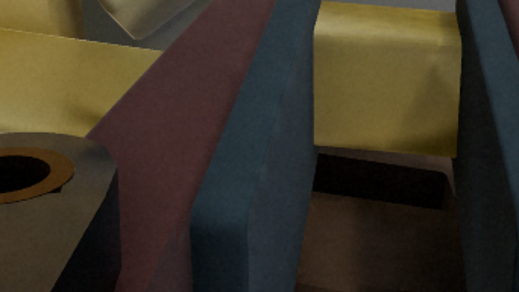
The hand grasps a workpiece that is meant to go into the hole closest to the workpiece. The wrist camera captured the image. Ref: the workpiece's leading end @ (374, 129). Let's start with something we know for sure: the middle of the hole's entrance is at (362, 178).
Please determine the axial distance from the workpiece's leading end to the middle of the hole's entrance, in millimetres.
8 mm
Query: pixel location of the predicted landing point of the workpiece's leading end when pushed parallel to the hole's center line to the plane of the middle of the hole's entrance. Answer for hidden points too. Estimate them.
(362, 199)
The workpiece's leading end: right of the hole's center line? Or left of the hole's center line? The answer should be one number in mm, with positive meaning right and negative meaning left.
0
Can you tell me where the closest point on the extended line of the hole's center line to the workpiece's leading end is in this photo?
(373, 112)
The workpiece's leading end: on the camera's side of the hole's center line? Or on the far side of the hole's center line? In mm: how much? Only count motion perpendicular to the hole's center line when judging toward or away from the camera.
Camera's side, 8 mm
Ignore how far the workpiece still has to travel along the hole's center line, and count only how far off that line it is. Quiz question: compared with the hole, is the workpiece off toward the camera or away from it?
Toward it
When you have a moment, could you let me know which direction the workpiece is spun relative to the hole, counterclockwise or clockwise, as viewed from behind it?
Clockwise
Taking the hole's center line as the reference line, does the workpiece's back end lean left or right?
Left
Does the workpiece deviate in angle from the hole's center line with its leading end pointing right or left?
Right
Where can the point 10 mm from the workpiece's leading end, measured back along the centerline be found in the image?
(380, 38)
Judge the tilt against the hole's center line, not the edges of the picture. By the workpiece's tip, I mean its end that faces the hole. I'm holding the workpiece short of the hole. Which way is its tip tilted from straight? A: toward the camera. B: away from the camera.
B
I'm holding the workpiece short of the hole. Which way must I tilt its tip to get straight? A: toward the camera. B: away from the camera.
A
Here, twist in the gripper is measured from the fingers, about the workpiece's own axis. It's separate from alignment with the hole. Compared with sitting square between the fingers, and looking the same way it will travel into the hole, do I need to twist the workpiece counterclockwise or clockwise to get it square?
counterclockwise
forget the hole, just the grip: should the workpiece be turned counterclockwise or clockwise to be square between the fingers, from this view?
counterclockwise
